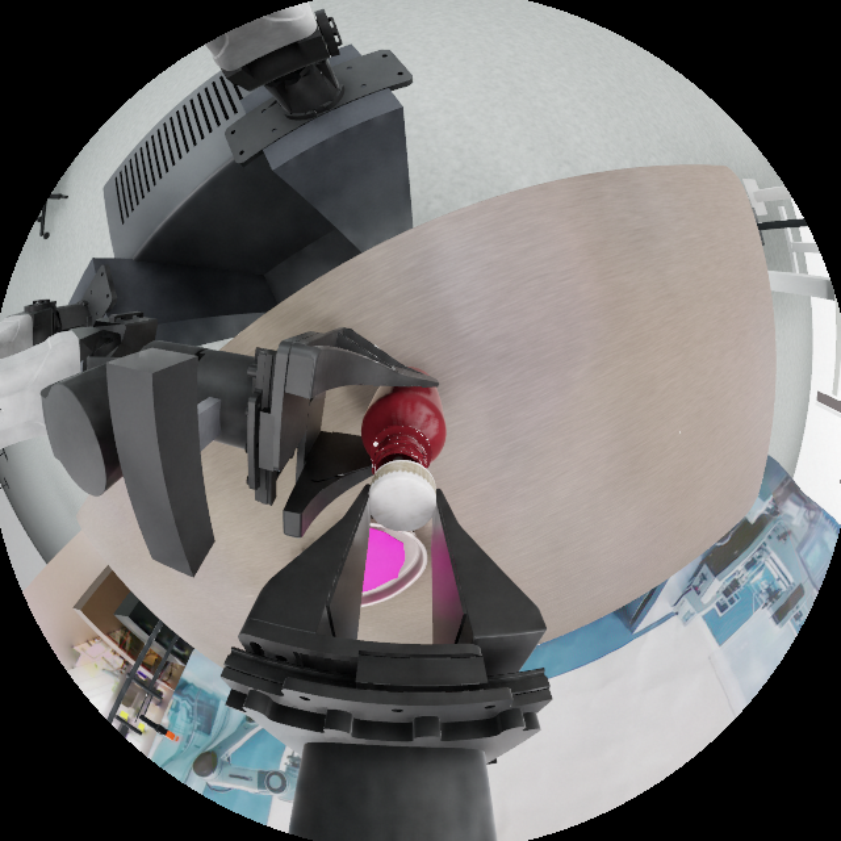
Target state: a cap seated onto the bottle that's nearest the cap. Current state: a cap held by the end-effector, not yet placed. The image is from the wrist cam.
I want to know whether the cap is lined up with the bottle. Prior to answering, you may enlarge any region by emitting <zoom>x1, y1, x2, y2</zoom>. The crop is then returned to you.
<zoom>350, 390, 490, 530</zoom>
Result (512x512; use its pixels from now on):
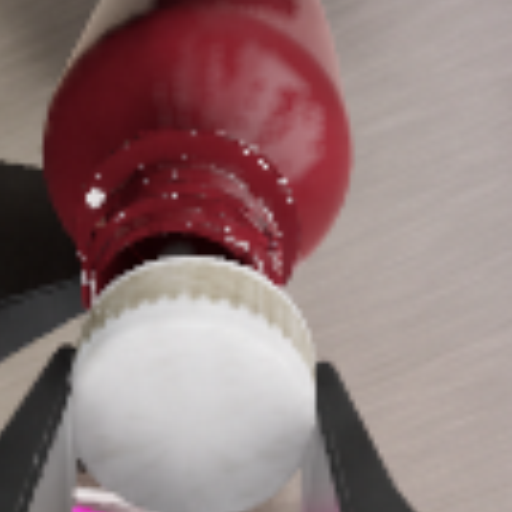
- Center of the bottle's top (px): (178, 306)
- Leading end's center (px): (195, 360)
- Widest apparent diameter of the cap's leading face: 235 px
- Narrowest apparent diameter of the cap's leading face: 198 px
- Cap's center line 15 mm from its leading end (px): (188, 429)
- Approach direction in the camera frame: [0.00, -0.35, 0.94]
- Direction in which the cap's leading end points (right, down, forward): [0.00, -0.33, 0.94]
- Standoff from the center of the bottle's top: 6 mm
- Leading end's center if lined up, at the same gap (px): (175, 329)

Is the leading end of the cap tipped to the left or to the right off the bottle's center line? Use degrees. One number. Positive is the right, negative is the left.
0

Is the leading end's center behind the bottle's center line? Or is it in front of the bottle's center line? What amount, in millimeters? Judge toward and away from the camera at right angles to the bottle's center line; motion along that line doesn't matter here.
Behind, 4 mm

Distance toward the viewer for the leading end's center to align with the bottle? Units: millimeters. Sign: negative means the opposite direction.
4
